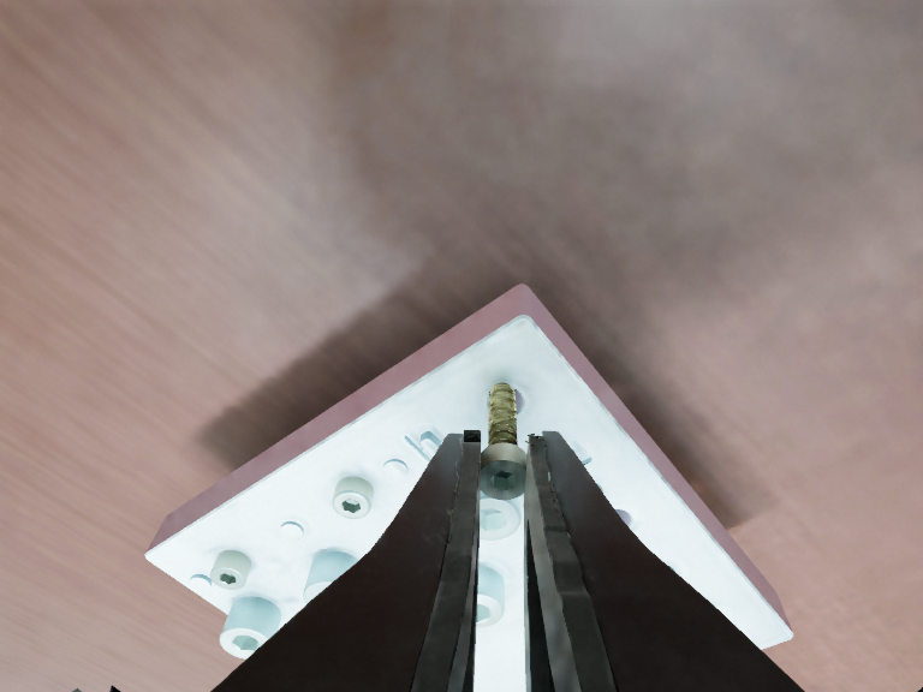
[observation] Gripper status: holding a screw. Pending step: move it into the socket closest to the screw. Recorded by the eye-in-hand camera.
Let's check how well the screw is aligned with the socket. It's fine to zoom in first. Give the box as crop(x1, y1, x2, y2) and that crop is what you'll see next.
crop(390, 310, 570, 490)
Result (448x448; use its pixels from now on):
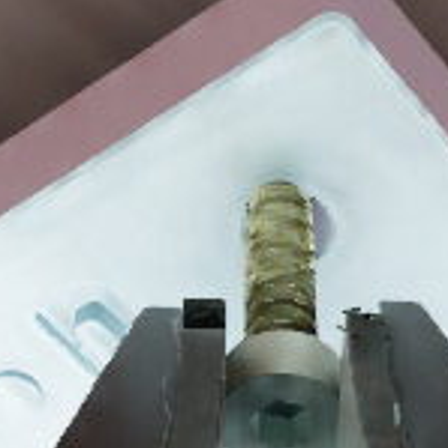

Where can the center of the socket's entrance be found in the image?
[288, 229]

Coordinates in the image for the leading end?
[278, 200]

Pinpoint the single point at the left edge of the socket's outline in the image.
[244, 229]

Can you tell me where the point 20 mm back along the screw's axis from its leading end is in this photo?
[281, 376]

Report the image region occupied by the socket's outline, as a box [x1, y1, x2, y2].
[244, 195, 331, 263]

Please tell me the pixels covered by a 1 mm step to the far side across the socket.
10.5

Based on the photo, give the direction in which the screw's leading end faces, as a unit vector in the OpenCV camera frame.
[0.04, -0.51, 0.86]

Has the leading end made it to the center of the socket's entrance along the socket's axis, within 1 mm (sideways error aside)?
yes

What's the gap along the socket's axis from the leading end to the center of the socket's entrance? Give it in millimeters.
0.8 mm

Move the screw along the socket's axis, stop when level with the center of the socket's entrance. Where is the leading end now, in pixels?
[278, 193]

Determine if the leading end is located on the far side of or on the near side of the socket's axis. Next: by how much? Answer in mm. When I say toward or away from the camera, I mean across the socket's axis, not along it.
near side, 3.4 mm

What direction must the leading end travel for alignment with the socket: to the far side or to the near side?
far side

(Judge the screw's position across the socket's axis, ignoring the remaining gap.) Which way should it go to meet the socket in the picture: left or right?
Right

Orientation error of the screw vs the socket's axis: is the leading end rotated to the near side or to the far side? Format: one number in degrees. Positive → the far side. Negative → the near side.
2

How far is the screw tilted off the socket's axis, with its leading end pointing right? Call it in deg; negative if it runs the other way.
-1

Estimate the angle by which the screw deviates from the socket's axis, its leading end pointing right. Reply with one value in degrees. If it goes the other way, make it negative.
-1
